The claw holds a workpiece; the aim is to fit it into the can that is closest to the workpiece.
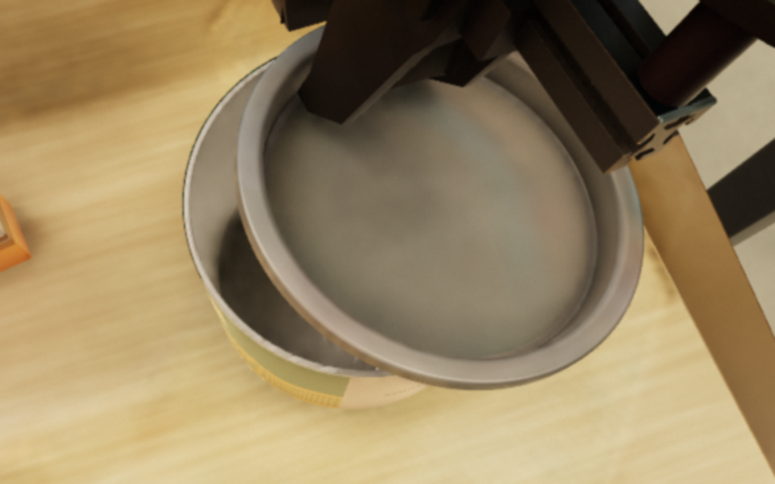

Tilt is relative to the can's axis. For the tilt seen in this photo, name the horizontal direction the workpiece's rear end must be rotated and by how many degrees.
Left, 9.0°

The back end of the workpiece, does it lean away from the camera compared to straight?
Yes

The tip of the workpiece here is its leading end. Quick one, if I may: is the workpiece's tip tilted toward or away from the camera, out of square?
Toward

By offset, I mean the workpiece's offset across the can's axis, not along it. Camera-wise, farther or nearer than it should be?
Nearer

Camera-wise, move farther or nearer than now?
Farther

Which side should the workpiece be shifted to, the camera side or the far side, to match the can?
The far side, 1 mm.

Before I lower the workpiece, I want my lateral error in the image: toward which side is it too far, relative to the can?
The right.
